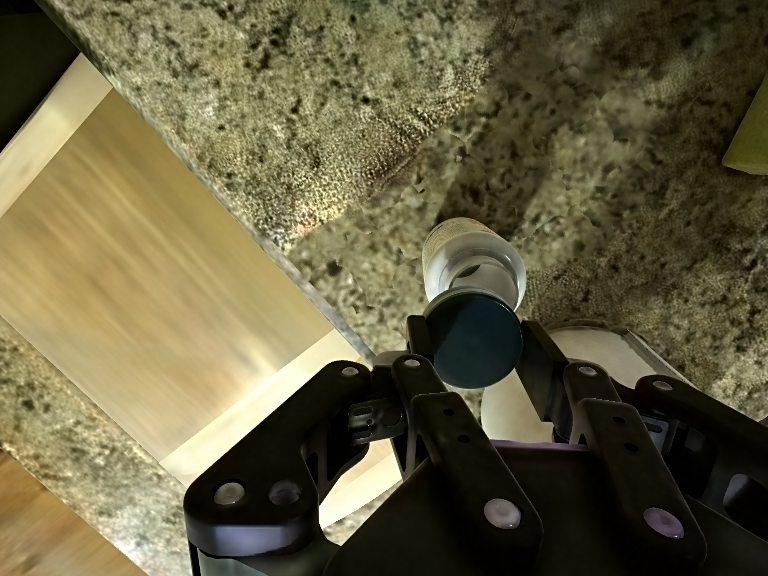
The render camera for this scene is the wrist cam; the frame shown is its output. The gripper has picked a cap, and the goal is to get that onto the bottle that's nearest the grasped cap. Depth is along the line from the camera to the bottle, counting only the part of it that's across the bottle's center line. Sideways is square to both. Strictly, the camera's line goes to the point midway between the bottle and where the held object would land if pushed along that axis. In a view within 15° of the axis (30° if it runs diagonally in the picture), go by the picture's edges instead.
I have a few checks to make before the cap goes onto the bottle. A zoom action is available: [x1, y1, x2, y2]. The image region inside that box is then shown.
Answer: [380, 210, 560, 390]
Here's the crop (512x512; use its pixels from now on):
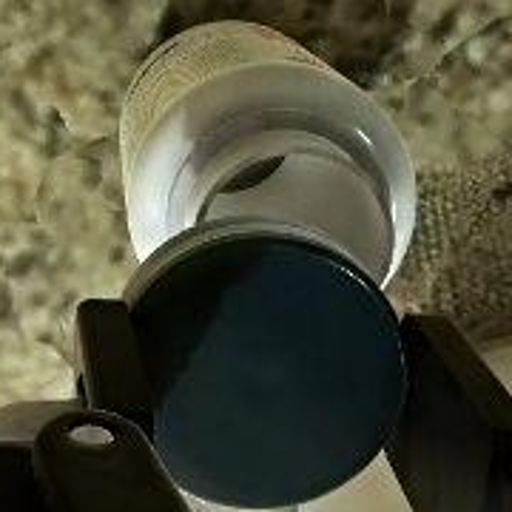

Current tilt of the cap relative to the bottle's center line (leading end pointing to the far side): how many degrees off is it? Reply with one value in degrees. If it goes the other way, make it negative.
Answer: -1

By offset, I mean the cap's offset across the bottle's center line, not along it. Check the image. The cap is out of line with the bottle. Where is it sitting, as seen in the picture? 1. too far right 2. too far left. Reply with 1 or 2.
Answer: 2

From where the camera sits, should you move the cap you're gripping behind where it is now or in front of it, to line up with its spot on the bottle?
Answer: In front

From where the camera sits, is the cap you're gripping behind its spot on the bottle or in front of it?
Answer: Behind

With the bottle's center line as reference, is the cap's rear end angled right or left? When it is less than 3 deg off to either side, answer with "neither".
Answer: neither

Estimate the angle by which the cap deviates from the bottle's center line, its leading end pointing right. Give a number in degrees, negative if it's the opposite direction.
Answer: -1
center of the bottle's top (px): (292, 244)
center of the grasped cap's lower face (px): (247, 346)
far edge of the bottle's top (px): (329, 331)
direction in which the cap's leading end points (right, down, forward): [0.05, -0.27, 0.96]
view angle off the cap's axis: 23 deg
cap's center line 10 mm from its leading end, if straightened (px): (255, 372)
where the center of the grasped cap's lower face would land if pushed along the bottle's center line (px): (233, 304)
